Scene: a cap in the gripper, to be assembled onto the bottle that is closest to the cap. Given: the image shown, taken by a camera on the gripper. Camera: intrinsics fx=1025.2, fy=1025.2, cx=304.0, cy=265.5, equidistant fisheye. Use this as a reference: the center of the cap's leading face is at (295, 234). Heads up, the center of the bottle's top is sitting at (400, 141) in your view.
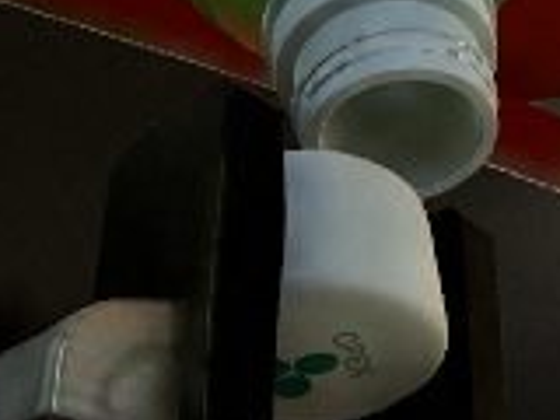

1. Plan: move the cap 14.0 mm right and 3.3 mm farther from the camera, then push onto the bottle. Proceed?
Yes. It's already straight, so go ahead.
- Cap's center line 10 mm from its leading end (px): (302, 307)
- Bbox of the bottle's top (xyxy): [301, 68, 498, 204]
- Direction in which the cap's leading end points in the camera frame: [-0.09, -0.80, 0.59]
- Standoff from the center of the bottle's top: 14.9 mm
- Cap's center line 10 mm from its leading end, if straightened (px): (302, 307)
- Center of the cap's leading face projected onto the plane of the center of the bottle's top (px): (286, 139)
